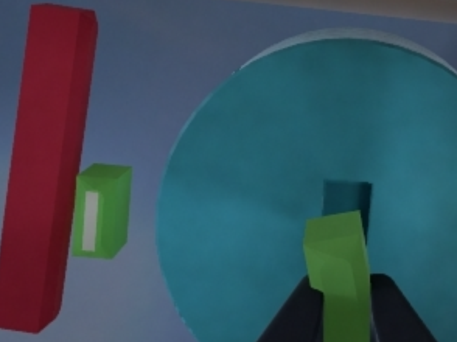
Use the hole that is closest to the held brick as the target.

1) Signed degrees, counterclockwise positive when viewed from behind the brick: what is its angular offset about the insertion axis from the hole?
+15
